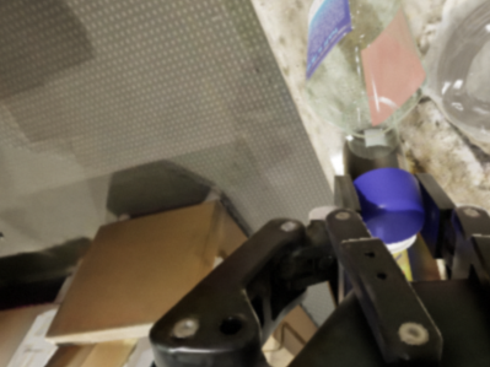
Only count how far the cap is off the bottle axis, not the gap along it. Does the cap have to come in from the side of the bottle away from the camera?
Yes

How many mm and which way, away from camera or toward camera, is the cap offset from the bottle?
2.1 mm away from the camera.

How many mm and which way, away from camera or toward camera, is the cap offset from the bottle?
2.1 mm away from the camera.

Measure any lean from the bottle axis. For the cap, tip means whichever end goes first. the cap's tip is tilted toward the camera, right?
yes

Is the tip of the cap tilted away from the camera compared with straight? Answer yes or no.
no

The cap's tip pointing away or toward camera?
toward
